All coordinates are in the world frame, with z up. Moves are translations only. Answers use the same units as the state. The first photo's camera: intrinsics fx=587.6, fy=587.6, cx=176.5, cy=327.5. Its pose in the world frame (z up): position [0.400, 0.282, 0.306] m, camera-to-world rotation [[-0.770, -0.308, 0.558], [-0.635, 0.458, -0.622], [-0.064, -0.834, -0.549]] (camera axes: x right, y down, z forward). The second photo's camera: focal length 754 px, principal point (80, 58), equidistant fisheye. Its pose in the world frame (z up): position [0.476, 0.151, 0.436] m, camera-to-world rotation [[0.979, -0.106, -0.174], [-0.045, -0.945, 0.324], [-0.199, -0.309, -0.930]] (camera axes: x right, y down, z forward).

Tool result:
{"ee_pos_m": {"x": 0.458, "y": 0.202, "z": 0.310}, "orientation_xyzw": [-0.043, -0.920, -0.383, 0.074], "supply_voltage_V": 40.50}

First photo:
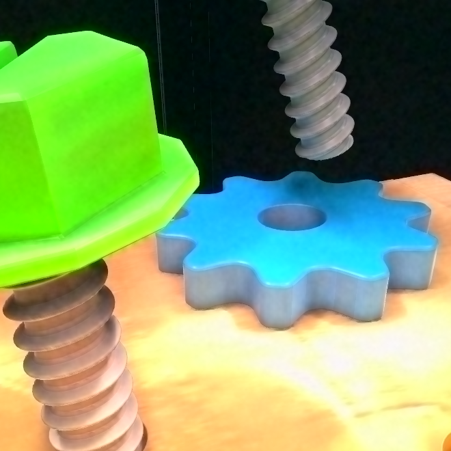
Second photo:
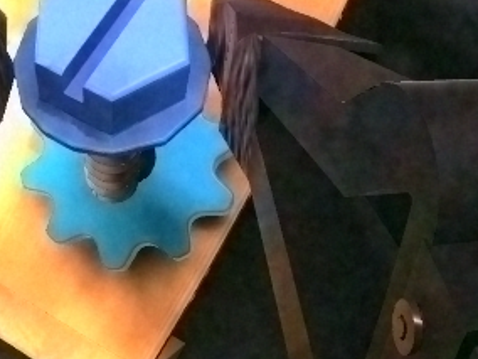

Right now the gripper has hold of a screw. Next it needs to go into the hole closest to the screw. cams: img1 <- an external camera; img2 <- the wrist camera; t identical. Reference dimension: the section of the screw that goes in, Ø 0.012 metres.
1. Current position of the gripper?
{"x": 0.458, "y": 0.202, "z": 0.310}
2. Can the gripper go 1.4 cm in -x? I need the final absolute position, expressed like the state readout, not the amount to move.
{"x": 0.444, "y": 0.202, "z": 0.310}
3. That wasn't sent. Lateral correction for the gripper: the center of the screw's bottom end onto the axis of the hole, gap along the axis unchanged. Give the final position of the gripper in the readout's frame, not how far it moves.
{"x": 0.460, "y": 0.210, "z": 0.310}
